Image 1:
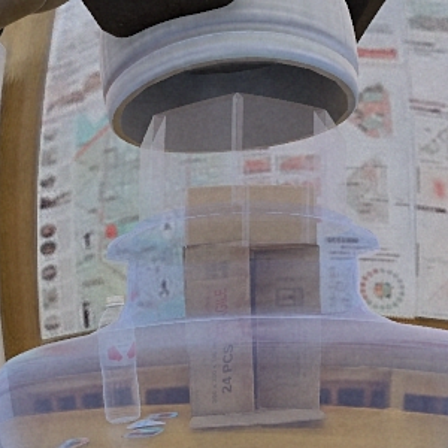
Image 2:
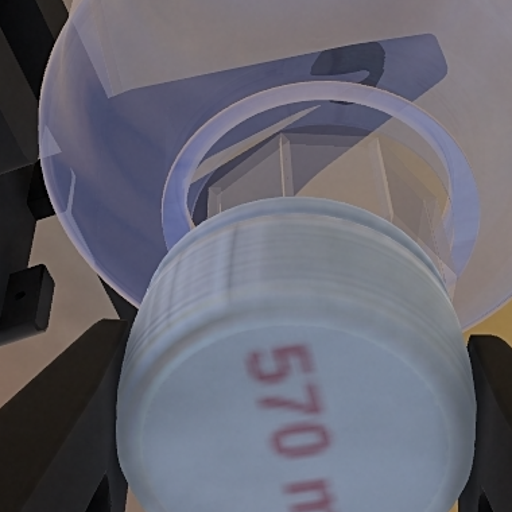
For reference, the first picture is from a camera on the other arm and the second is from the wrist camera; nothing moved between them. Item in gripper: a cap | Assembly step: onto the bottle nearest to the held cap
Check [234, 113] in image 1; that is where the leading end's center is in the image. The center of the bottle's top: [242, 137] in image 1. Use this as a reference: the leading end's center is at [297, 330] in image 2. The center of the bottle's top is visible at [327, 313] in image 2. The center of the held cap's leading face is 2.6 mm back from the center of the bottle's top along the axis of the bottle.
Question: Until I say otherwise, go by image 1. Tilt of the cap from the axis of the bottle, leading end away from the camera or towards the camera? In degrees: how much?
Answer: Away, 1 degree
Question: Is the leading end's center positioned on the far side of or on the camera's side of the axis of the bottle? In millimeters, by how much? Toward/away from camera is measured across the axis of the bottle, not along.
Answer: Camera's side, 3 mm
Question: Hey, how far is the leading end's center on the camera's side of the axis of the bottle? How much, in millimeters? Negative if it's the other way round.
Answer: 3
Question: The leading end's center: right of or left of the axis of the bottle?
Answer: Left
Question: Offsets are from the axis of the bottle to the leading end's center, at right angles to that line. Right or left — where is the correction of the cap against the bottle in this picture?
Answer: Right
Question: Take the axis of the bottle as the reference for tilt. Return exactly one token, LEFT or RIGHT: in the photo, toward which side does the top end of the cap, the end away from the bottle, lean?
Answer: LEFT
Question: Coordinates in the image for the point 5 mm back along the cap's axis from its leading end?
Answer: [231, 85]
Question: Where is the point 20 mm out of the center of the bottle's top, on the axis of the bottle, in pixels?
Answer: [243, 36]
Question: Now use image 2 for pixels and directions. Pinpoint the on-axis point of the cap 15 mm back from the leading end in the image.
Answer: [295, 425]
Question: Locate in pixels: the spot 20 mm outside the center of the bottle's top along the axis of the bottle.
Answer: [341, 452]
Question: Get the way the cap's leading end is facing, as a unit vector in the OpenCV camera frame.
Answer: [0.03, -0.44, 0.90]
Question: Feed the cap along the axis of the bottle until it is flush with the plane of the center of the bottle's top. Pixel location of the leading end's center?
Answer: [296, 314]
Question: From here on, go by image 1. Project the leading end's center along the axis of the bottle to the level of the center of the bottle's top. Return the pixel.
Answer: [234, 128]
